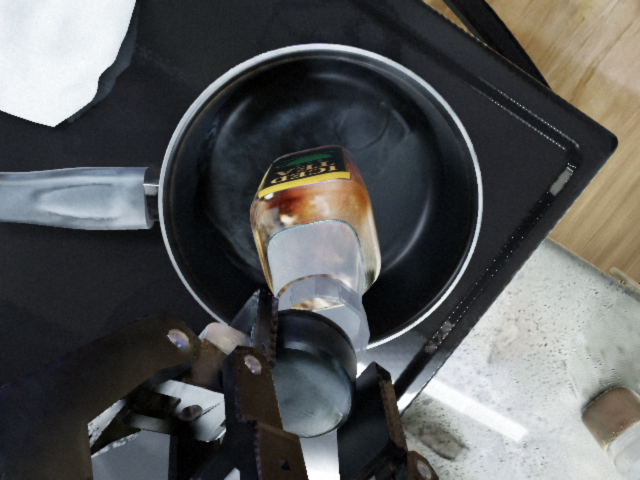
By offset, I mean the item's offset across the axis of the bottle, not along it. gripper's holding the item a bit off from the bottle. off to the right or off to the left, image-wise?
to the left
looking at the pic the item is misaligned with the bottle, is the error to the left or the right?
to the left
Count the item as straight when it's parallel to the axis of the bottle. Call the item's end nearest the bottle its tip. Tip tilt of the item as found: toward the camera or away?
As found, the tip is tilted 6° toward the camera.
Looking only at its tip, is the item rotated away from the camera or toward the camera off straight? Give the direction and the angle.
Toward the camera, 6°
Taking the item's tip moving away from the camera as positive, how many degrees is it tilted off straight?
-6°
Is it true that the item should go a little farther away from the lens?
No
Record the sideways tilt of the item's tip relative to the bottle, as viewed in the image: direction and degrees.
Right, 5°
